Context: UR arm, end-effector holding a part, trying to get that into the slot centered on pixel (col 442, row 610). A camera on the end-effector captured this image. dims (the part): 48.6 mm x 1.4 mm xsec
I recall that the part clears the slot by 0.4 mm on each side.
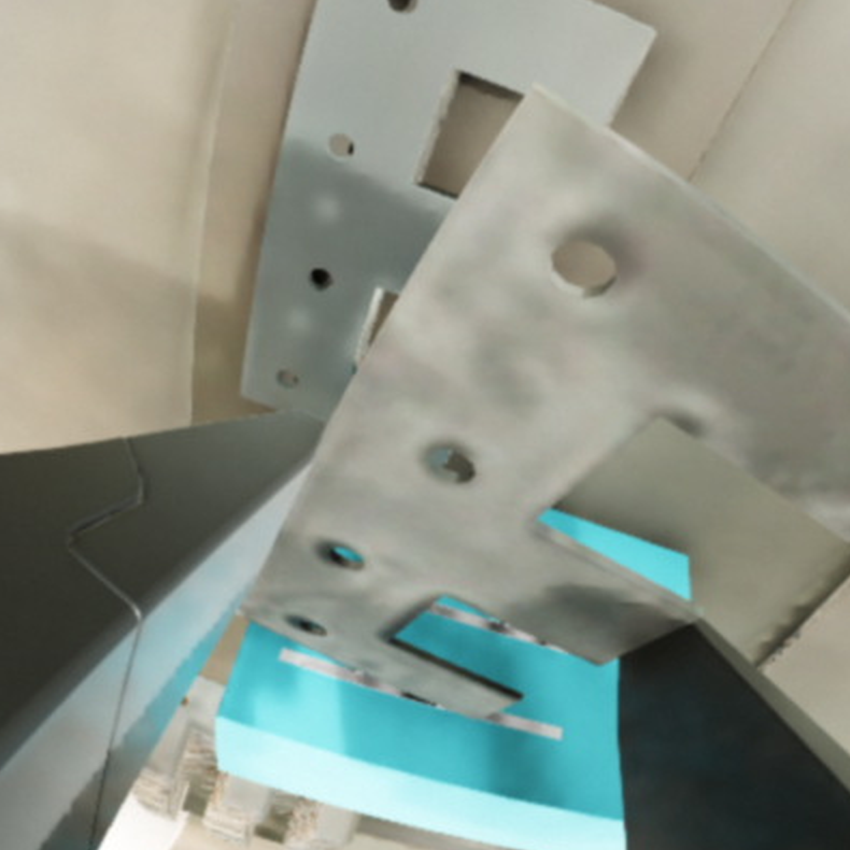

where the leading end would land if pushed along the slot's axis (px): [351, 686]
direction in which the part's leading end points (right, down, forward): [-0.49, 0.43, 0.76]
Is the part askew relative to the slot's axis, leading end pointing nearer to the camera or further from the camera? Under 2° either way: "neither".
further
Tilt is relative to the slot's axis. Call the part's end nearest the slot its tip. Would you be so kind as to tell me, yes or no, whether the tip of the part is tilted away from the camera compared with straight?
Yes
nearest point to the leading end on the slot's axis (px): [454, 589]
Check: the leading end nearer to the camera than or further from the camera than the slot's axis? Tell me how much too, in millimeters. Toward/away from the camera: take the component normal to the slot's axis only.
25.2 mm nearer
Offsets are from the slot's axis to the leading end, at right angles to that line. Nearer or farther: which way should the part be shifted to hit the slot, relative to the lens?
Farther
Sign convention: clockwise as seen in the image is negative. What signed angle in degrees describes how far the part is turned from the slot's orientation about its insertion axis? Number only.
-3
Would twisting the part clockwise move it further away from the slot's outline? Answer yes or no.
Yes
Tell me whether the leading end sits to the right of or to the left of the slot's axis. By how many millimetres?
9.4 mm left
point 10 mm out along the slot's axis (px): [456, 586]
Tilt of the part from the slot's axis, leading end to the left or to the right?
left
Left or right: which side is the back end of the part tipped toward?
Right
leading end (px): [359, 667]
